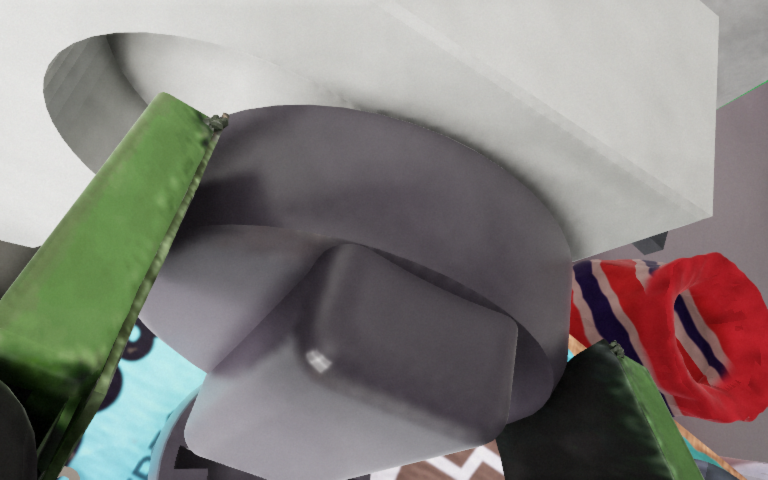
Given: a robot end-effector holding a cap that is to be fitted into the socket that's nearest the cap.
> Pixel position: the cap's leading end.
(361, 256)

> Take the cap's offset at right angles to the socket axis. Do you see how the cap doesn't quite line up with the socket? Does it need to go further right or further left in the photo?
It needs to go further left.

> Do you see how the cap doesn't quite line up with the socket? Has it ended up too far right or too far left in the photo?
It's ended up too far right.

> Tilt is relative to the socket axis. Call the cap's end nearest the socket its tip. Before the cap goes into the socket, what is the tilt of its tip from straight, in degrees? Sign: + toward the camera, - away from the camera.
-8°

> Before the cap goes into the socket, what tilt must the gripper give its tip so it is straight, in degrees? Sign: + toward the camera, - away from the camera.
+8°

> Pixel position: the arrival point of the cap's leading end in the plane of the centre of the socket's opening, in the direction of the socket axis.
(370, 225)

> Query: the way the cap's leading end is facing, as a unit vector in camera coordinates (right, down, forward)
[0.22, -0.81, 0.55]

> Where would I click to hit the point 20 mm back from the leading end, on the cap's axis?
(325, 378)

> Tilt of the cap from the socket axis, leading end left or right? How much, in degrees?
0°

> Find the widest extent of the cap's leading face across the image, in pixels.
422

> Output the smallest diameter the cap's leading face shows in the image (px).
226

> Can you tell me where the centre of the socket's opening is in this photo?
(250, 188)

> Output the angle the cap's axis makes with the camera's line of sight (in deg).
59

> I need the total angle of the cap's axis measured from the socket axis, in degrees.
8
